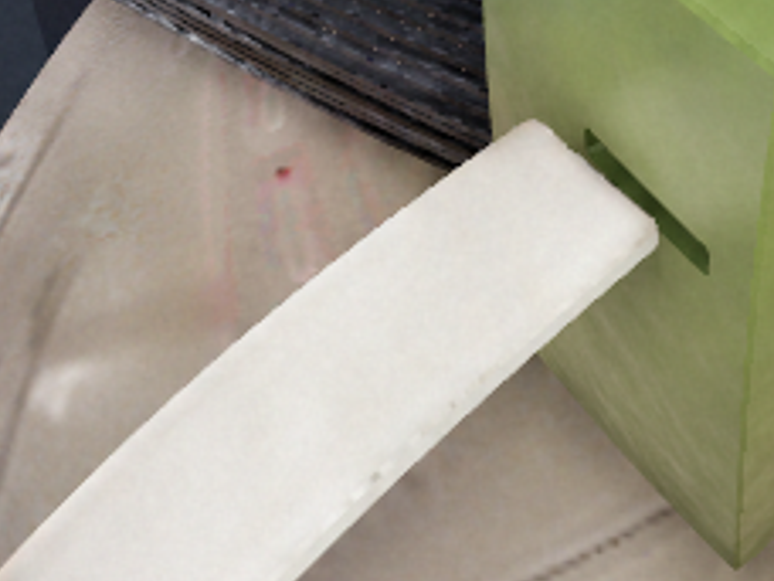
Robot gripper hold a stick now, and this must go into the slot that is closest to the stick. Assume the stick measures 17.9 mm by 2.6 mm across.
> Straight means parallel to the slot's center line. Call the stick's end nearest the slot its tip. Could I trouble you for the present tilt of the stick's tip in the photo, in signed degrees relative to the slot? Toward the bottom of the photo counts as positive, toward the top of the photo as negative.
-11°
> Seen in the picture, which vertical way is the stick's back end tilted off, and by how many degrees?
Down, 11°
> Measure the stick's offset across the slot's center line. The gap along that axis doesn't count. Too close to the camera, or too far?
Too far.
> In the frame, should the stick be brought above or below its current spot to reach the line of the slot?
Below
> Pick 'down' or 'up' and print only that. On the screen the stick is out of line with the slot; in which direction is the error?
up
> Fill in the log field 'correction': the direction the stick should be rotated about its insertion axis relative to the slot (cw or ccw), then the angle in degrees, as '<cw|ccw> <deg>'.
ccw 3
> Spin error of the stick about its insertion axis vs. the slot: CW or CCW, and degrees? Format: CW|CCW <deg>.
CW 3
